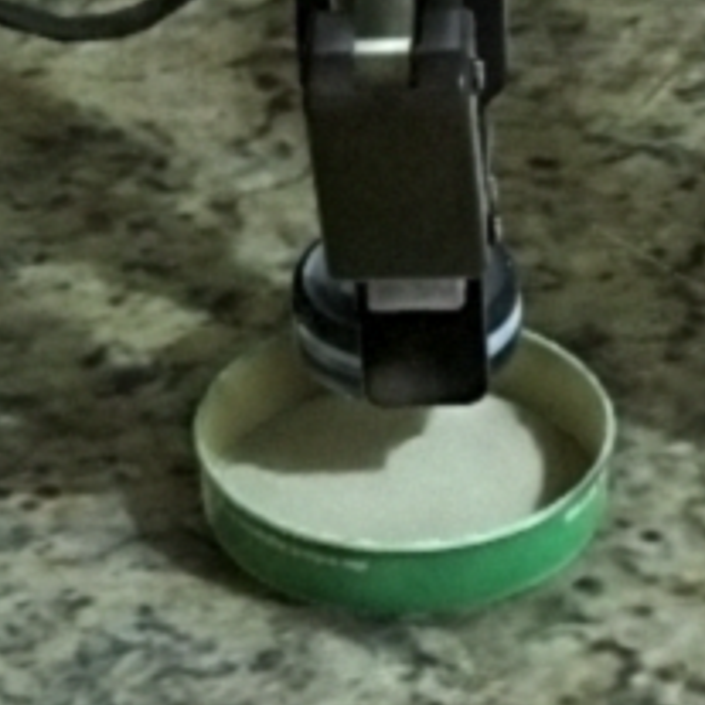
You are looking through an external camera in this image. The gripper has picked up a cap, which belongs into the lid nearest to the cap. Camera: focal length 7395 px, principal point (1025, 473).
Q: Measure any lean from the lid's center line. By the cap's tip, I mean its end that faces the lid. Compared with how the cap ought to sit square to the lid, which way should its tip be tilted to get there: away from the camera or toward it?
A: Toward it

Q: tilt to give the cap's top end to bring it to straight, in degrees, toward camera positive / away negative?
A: -4°

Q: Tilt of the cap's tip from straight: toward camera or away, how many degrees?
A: Away, 4°

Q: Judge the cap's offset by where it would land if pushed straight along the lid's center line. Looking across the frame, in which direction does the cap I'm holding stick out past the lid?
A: To the right.

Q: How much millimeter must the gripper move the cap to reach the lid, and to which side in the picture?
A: 1.0 mm to the left

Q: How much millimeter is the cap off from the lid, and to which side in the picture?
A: 1.0 mm to the right

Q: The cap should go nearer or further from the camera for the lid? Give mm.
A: Nearer, 22.3 mm.

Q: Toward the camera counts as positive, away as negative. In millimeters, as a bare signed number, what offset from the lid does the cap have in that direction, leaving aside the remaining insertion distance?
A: -22.3
